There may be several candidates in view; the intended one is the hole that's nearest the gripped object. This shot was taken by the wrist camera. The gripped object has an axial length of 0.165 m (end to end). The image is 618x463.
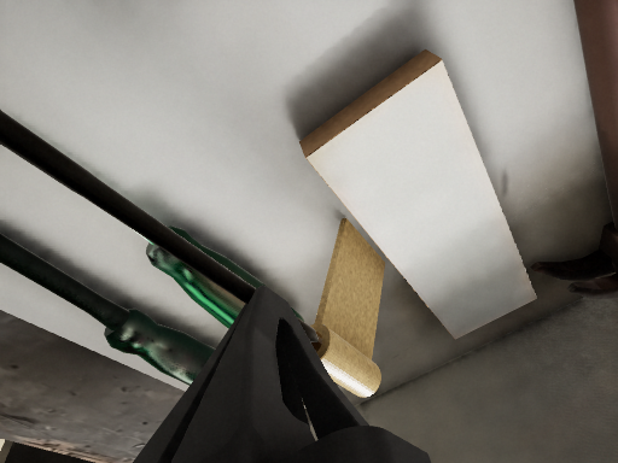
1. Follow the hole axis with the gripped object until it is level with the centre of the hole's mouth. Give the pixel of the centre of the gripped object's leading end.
(318, 341)

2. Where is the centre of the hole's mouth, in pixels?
(312, 342)

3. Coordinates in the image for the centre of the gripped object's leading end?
(316, 340)

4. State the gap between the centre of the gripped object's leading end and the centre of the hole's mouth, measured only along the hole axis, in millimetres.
1.4 mm

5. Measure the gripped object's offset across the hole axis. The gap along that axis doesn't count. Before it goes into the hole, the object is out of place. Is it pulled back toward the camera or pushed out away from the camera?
Pulled back

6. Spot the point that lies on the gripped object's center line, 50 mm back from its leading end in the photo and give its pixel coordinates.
(225, 278)

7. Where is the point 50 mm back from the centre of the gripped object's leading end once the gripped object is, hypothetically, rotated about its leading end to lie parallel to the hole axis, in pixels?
(232, 281)

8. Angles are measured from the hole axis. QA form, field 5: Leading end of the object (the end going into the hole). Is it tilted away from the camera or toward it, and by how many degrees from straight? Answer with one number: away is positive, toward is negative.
-6°

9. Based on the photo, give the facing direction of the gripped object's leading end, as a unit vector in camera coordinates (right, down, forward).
[0.64, 0.58, 0.51]

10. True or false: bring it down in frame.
True

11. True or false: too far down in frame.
False

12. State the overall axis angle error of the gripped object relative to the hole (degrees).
6°
